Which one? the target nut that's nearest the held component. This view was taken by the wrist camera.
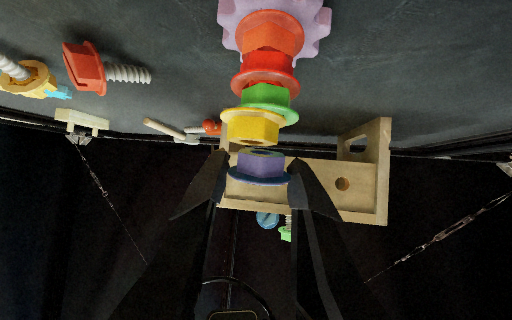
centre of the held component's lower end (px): (261,152)
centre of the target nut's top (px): (251,142)
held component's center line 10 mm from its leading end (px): (259,170)
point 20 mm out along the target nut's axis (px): (248,180)
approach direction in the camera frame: [0.09, -0.99, 0.05]
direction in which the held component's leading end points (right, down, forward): [0.11, -0.97, -0.20]
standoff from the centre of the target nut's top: 4.4 mm
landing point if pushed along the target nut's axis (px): (262,144)
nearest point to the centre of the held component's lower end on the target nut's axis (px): (250,150)
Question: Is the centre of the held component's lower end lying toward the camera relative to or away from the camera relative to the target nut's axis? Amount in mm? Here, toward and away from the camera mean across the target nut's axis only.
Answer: Hard to tell from this view: probably between 3.0 mm toward and 12.0 mm away. I'd look again from closer, or from another side.
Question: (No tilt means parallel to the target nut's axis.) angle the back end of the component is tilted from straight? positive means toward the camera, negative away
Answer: -14°
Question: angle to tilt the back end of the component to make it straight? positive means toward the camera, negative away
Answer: +14°
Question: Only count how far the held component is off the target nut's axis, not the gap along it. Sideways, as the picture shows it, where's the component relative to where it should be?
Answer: Too far right
